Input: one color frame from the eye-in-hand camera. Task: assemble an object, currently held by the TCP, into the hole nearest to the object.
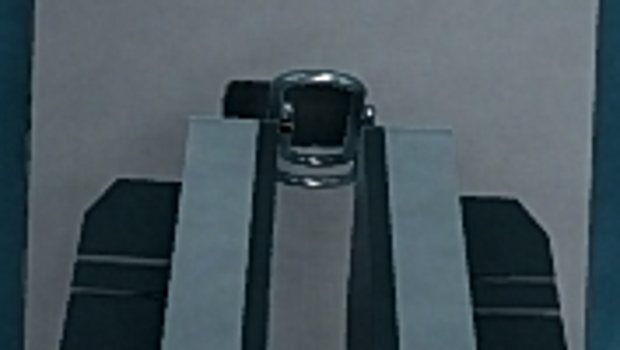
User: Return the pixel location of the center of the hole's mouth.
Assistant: (293, 115)
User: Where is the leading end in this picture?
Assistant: (312, 184)
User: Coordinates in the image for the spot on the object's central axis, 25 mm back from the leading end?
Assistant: (322, 90)
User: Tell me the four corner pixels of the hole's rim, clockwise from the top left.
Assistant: (222, 79), (366, 85), (363, 150), (220, 145)
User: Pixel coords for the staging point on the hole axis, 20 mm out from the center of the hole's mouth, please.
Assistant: (296, 116)
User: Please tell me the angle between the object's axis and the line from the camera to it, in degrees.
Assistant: 16 degrees
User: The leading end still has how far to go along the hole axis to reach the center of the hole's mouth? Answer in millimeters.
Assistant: Unclear from nearly end-on: about 15 to 39 mm. A side view would settle it.
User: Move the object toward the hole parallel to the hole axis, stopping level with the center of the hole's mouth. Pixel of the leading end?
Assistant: (307, 175)
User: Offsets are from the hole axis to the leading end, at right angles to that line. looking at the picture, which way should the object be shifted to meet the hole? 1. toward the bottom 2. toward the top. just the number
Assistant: 2
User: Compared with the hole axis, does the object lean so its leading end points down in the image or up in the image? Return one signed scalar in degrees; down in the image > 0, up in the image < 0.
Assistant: 18
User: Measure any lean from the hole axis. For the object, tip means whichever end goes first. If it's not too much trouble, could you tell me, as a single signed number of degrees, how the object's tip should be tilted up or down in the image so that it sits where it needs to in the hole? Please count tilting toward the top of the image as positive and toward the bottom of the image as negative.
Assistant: +18°
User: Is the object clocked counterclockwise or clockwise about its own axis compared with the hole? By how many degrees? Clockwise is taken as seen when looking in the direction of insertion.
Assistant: clockwise, 1 degree
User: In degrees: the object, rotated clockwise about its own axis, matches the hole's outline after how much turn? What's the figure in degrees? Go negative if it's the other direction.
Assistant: -1
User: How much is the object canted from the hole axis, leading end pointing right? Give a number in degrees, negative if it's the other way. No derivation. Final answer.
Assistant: -1
